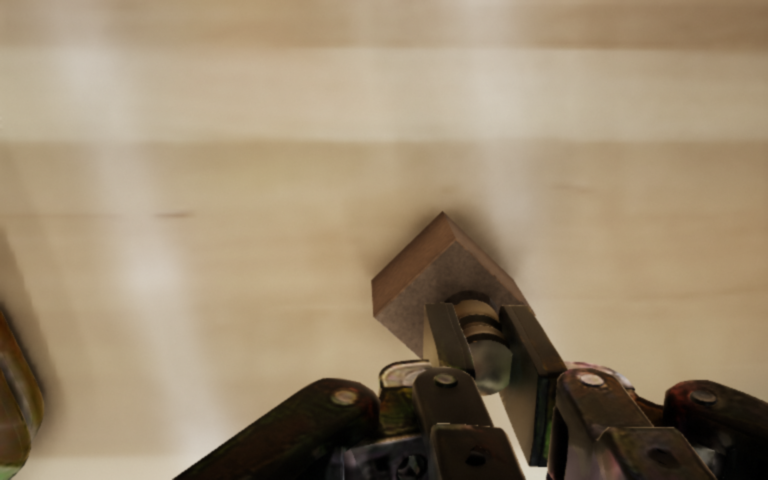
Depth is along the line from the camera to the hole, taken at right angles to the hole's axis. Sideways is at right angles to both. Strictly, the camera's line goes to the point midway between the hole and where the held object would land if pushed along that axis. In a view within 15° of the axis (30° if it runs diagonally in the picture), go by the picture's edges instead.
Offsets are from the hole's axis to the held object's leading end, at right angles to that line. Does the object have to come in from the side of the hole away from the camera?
No
